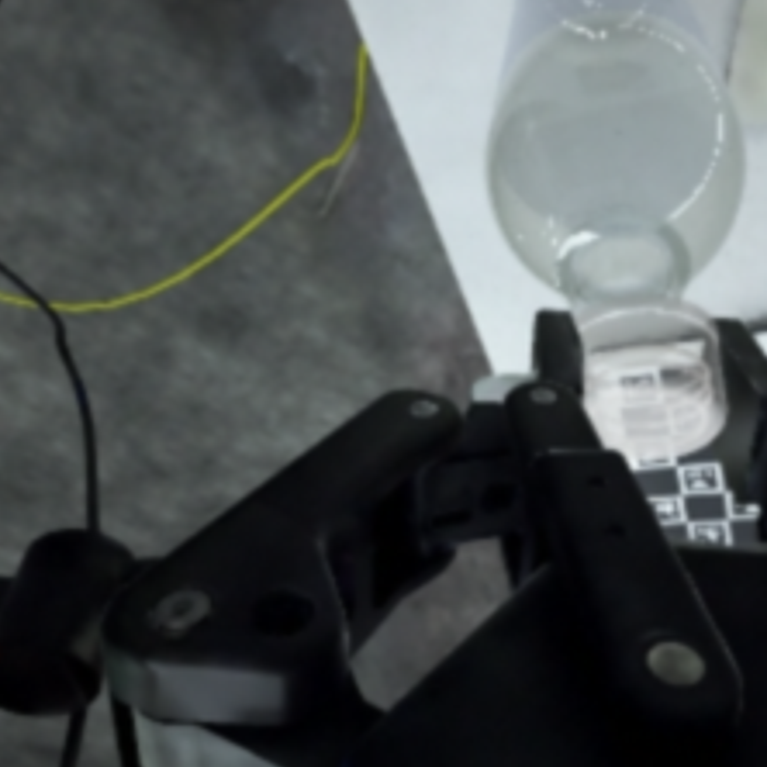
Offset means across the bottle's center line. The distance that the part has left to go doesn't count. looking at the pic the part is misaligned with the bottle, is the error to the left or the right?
to the right

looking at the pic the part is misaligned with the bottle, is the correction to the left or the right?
to the left

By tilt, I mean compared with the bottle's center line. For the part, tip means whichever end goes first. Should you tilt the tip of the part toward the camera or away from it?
away

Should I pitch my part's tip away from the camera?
Yes.

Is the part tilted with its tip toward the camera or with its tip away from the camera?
It's tilted 18° with its tip toward the camera.
